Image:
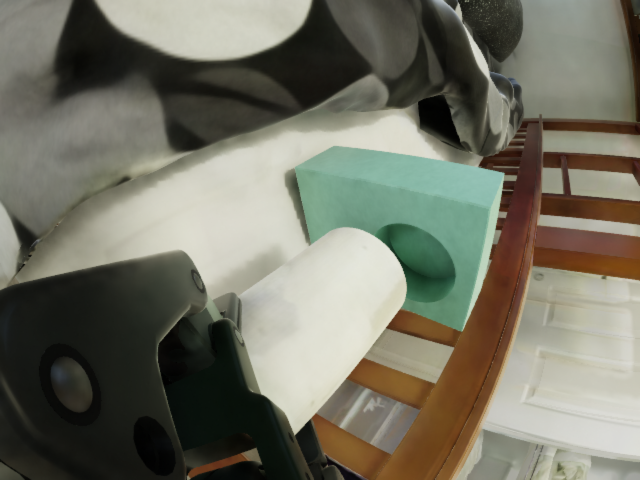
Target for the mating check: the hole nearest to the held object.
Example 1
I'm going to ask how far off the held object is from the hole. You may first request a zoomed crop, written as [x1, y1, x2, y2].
[170, 100, 480, 410]
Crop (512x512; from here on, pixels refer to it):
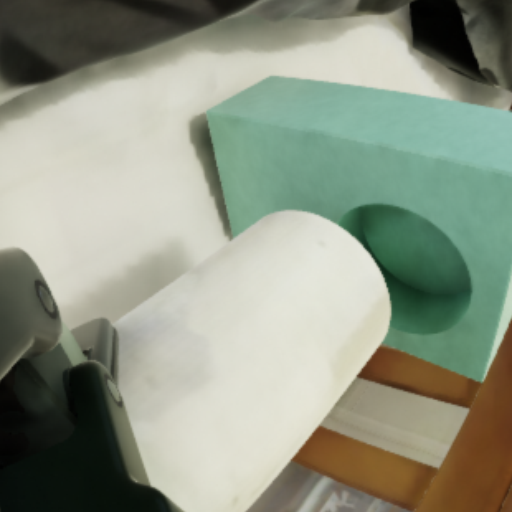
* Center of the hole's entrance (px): (397, 274)
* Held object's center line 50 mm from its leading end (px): (221, 375)
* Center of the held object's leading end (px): (312, 289)
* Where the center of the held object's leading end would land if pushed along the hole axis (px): (355, 241)
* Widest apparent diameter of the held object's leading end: 173 px
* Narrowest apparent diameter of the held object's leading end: 119 px
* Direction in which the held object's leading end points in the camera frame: [0.61, -0.43, 0.66]
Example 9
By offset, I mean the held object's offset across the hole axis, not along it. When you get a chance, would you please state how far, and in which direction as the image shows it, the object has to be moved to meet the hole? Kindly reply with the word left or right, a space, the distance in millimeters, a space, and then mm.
right 20.7 mm
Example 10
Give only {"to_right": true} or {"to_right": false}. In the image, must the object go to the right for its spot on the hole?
{"to_right": true}
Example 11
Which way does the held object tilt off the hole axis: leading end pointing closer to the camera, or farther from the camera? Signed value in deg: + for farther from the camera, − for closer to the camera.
7.5
